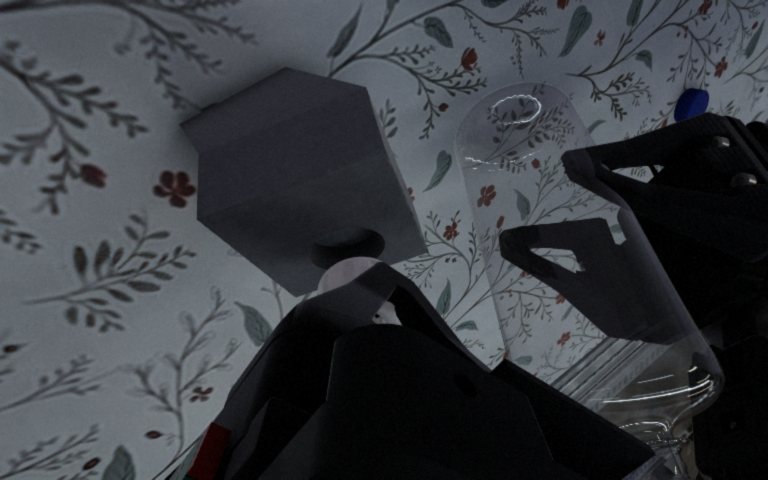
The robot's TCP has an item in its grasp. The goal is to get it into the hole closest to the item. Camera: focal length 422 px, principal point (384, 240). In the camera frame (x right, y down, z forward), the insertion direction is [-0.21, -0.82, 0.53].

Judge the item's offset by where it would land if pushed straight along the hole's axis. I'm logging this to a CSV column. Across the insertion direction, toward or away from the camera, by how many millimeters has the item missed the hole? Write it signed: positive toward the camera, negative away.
4

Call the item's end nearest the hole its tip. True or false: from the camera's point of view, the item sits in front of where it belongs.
True

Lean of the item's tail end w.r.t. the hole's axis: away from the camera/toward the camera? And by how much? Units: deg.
25 deg toward

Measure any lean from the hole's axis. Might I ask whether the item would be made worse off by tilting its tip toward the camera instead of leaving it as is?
No

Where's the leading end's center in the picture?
(358, 290)

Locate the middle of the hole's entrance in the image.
(347, 250)

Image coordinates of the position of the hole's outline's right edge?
(385, 243)

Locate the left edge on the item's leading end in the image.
(318, 298)

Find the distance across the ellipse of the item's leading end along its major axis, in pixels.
82

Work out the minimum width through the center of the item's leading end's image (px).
65

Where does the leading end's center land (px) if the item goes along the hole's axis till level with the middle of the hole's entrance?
(349, 244)
